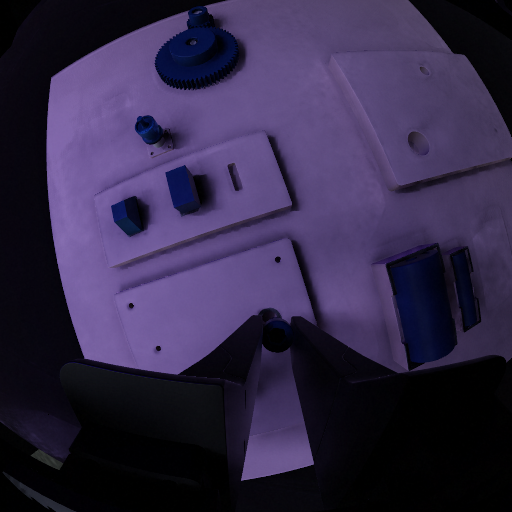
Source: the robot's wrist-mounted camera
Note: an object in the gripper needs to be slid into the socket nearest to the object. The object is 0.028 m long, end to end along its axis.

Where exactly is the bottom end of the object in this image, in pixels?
x=275, y=325

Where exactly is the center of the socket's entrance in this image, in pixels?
x=269, y=319

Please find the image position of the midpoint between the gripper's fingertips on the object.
x=272, y=327

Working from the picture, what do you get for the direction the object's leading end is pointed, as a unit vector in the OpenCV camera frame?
[0.05, 0.11, 0.99]

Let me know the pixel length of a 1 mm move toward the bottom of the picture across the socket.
1.8

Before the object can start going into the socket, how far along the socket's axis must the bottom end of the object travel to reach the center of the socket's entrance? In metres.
Unclear from nearly end-on: about 0.0140 to 0.0300 m. A look from the side would help.

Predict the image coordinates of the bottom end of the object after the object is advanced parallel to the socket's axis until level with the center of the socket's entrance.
x=274, y=318

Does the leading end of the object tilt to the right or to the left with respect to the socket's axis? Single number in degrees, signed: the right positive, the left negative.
+1

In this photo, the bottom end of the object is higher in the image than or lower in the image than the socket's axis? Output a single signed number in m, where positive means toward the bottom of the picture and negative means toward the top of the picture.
-0.0006

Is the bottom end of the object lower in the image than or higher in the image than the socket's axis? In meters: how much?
Higher, 0.0006 m

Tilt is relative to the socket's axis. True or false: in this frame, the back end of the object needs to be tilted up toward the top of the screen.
False

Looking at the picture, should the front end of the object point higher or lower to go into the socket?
higher
